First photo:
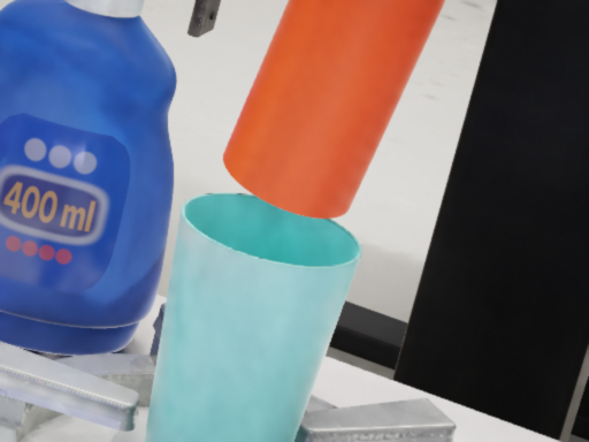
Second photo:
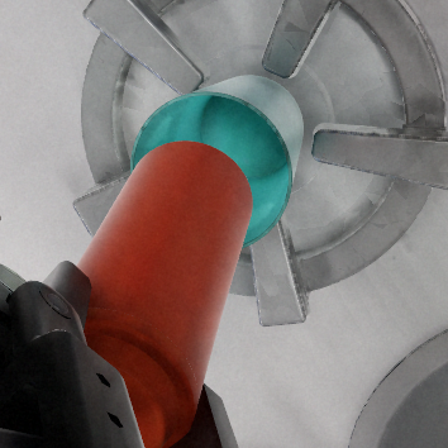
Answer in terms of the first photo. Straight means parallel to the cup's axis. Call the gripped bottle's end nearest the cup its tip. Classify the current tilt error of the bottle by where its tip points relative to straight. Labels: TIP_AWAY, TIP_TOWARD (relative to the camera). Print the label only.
TIP_AWAY
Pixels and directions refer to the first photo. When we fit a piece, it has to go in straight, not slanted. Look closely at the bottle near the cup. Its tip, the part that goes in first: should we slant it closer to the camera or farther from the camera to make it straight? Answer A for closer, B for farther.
A
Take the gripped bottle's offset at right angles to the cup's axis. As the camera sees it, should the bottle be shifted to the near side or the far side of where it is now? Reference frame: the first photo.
the far side
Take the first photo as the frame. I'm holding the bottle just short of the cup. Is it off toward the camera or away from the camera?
It's off toward the camera.
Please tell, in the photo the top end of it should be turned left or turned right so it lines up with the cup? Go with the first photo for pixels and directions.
left
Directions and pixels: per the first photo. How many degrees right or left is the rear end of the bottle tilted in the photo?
9° right.
